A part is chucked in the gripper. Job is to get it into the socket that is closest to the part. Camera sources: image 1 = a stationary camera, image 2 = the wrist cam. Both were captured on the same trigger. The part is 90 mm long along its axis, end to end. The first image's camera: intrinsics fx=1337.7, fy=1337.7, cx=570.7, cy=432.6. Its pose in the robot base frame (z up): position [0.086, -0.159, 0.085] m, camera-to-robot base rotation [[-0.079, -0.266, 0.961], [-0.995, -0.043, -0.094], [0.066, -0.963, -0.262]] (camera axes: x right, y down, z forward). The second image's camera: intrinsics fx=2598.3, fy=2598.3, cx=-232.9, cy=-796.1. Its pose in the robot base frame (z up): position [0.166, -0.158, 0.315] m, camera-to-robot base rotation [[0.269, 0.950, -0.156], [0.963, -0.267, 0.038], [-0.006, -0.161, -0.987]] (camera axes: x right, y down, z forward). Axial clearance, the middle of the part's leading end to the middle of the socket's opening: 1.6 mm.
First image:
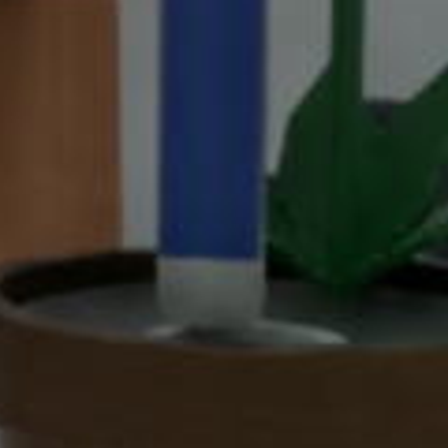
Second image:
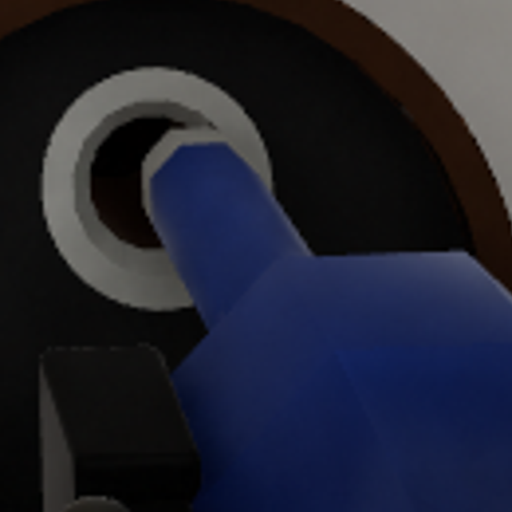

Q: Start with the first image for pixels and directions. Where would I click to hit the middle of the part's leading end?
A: (210, 326)
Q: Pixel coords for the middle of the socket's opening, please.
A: (243, 341)
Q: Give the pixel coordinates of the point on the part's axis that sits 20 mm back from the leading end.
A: (212, 129)
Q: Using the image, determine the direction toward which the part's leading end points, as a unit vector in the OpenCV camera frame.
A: [-0.05, 0.99, 0.14]
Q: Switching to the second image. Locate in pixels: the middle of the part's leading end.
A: (189, 173)
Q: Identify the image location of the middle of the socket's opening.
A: (157, 188)
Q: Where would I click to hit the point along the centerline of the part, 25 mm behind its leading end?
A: (248, 270)
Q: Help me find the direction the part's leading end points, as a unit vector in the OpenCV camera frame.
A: [-0.04, 0.04, 1.00]
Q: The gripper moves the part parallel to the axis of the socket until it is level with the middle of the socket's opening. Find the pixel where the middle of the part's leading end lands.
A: (187, 169)
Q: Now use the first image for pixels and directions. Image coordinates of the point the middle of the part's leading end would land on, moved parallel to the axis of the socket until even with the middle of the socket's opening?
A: (210, 341)
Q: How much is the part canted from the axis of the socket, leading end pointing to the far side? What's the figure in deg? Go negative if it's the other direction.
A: -7
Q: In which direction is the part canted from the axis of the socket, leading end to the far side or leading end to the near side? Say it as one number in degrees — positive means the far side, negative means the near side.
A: -7
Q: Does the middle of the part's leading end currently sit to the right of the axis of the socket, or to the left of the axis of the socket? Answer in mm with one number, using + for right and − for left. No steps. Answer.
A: -3.3
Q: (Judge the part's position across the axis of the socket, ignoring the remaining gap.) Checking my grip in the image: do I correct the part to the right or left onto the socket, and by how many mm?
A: Right, 3.3 mm
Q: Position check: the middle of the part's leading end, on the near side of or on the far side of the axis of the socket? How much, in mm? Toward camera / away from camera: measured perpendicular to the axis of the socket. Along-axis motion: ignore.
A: Near side, 0.3 mm
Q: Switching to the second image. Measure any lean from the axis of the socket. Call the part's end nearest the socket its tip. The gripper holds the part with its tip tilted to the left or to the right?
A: The tip is tilted to the left.
